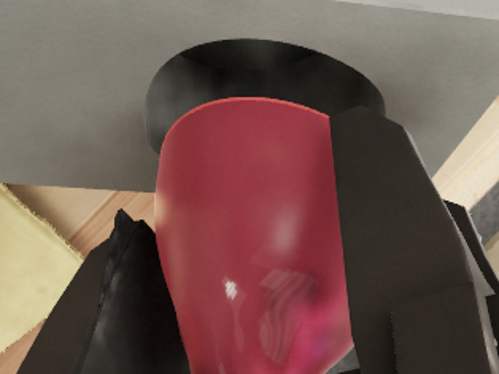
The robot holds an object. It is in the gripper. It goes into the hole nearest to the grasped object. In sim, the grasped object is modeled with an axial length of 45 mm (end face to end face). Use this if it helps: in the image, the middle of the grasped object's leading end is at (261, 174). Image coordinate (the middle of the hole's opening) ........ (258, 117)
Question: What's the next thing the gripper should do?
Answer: Tilt the object's rear end 8° farther from the camera, pivoting on its leading end. Shift the object 10.2 mm closer to the camera. Then slide it straight in.
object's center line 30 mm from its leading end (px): (266, 329)
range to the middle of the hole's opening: 13.8 cm
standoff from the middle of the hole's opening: 5.8 mm
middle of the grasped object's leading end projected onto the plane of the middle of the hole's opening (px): (260, 147)
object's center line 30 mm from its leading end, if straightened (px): (268, 339)
